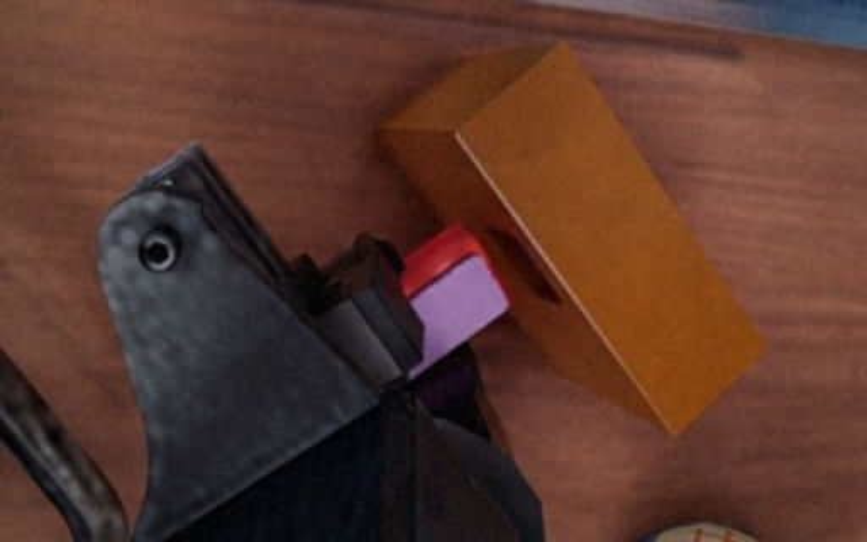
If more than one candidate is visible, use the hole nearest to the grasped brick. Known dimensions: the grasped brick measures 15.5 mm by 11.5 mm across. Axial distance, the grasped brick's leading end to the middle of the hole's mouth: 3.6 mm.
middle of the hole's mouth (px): [524, 266]
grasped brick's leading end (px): [487, 264]
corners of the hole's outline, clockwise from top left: [483, 225], [512, 233], [567, 307], [535, 296]
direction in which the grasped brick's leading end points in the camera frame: [0.81, -0.58, 0.08]
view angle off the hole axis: 77°
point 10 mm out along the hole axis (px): [482, 303]
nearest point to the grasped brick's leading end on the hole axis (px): [509, 279]
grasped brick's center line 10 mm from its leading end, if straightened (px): [446, 300]
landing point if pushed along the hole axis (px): [502, 251]

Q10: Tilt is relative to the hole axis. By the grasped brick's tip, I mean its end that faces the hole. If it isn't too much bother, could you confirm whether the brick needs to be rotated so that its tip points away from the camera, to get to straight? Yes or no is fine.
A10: Yes

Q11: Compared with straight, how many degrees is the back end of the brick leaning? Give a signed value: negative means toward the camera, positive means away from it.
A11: +4°

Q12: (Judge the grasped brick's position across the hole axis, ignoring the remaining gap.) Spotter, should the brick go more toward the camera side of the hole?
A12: Yes

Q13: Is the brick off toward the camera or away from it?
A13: away

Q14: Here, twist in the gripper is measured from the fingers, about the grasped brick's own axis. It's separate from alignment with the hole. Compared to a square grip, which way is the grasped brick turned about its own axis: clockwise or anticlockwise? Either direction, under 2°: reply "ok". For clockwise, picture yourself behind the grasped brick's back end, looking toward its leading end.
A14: clockwise

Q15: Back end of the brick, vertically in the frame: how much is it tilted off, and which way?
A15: 5°, up

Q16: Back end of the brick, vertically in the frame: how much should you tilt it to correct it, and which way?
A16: 5°, down

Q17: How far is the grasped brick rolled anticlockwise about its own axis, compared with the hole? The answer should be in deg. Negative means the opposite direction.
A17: -14

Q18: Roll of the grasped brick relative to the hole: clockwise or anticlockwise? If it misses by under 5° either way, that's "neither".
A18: clockwise
